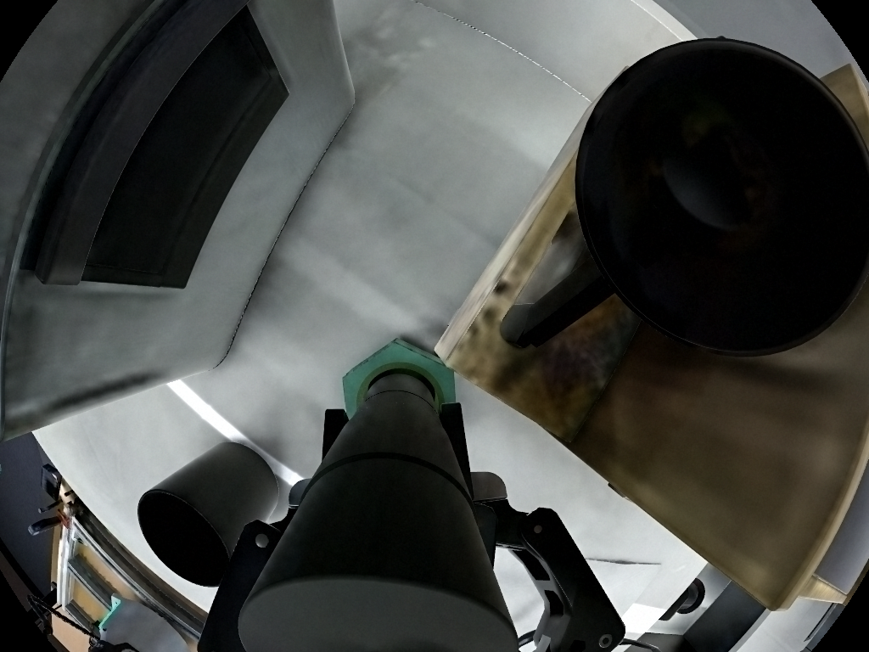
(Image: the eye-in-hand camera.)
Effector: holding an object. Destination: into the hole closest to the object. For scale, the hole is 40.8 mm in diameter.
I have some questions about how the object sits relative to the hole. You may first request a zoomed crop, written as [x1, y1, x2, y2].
[220, 332, 540, 652]
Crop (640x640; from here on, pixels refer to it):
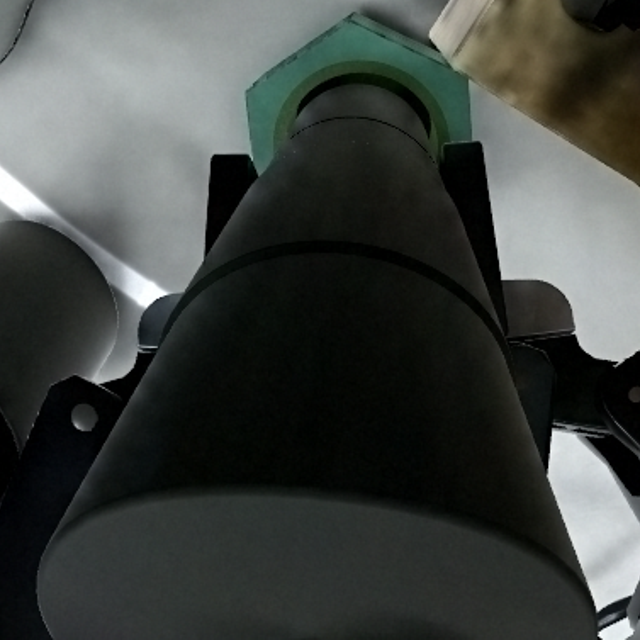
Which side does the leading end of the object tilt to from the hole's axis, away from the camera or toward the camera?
away
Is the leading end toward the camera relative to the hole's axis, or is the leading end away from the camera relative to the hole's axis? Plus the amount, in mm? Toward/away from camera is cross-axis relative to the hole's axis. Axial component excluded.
1.0 mm away
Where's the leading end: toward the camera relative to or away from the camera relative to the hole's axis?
away
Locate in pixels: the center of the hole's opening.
x=361, y=147
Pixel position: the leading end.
x=358, y=152
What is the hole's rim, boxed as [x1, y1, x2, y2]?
[285, 72, 437, 218]
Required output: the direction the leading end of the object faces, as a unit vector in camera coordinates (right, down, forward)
[-0.08, 0.00, 1.00]
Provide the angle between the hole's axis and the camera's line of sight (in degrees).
15
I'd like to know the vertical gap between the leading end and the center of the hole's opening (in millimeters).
1.8
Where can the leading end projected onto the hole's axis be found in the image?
x=361, y=149
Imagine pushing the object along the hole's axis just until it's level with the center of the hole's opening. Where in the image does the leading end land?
x=358, y=151
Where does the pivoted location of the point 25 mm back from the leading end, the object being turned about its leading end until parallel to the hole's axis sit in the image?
x=356, y=181
